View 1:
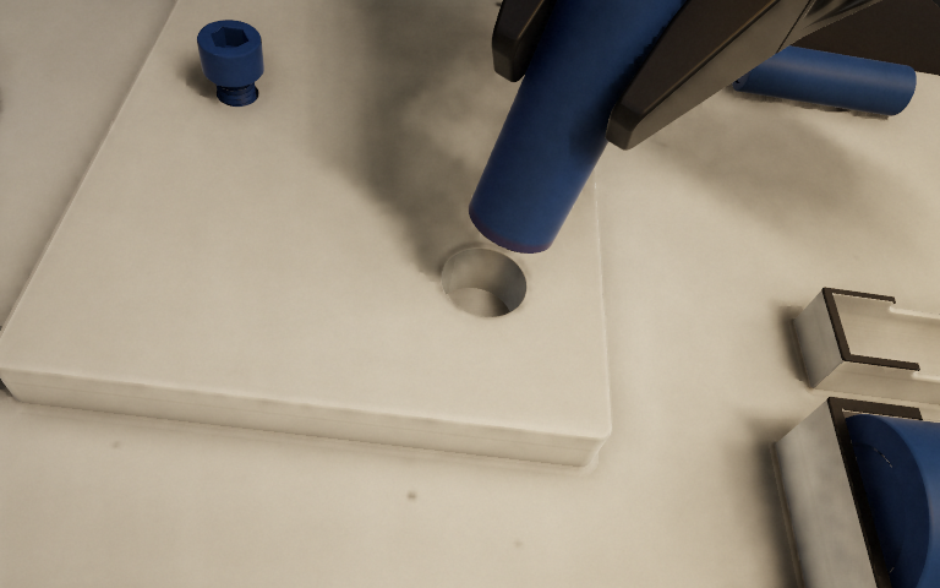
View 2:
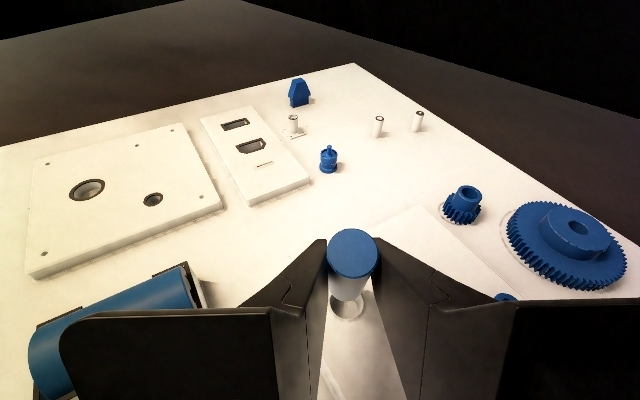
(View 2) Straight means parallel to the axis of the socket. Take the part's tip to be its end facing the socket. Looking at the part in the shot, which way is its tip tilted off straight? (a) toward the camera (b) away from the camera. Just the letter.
b
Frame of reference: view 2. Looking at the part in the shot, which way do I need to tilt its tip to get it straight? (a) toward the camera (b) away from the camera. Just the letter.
a
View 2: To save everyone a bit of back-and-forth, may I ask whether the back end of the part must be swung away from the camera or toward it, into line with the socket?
Away
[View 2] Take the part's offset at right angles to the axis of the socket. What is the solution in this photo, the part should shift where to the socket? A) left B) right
B
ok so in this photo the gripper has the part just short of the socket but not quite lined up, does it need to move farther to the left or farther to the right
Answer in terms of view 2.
farther to the right
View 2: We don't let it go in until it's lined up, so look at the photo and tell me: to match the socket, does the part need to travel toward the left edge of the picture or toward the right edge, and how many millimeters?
Toward the right edge, 2.4 mm
